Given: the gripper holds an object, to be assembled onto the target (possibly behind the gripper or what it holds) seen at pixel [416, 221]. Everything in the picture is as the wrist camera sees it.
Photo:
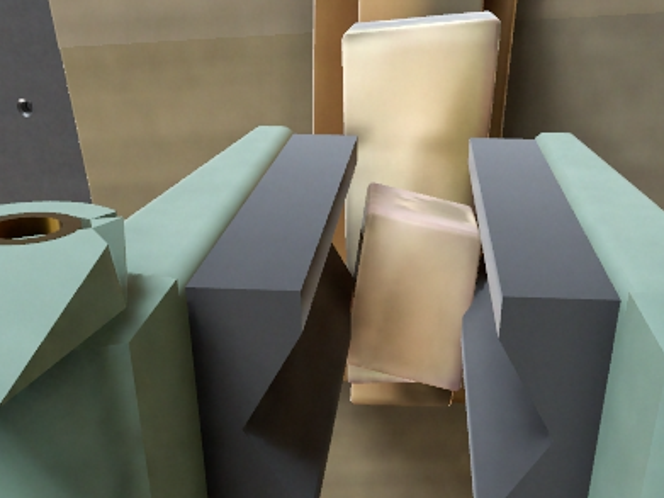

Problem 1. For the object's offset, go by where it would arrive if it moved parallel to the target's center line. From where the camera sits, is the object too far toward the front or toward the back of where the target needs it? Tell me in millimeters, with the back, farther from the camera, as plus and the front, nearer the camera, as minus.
+5.5 mm
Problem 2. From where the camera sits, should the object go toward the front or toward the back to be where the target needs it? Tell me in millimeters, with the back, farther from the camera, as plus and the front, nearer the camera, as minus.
-5.5 mm
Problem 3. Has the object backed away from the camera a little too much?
Yes
